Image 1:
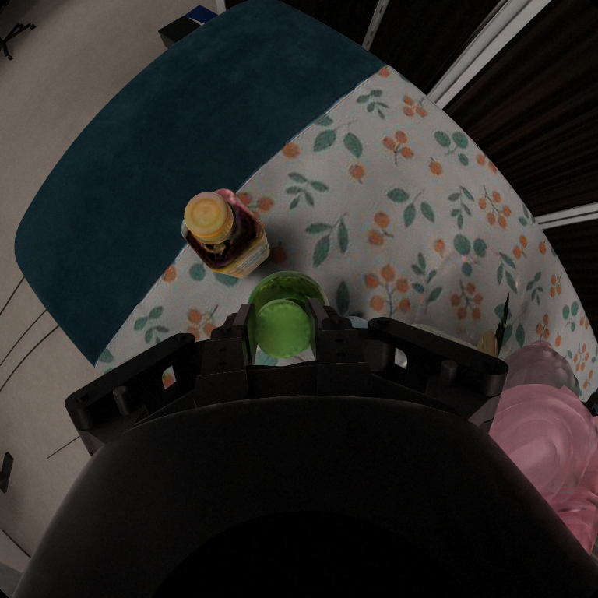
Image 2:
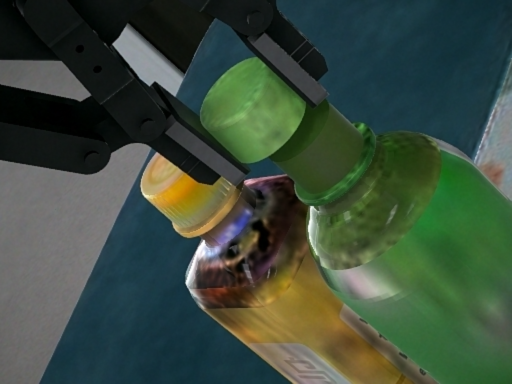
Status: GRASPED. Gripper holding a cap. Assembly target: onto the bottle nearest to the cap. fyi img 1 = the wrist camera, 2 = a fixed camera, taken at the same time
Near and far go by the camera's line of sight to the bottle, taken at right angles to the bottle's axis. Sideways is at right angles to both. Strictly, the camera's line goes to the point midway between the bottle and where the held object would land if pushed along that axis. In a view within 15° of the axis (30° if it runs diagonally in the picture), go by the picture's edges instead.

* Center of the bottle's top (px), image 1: [290, 321]
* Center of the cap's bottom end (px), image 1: [281, 325]
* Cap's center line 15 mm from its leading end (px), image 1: [282, 330]
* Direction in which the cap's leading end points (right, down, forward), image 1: [-0.09, -0.06, 0.99]
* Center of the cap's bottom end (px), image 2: [269, 126]
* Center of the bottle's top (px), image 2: [297, 129]
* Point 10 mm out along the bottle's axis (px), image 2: [277, 110]
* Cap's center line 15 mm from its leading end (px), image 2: [239, 97]
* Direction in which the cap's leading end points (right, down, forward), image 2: [0.63, 0.59, 0.50]
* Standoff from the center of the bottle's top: 8.2 mm
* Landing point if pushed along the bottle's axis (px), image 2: [286, 142]
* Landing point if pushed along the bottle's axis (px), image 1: [281, 323]

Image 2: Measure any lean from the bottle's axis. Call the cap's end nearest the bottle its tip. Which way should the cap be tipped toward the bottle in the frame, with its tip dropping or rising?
rising

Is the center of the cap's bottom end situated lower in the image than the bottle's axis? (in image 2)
Yes

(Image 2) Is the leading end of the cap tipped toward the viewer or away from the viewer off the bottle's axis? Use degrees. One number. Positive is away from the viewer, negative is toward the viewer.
1
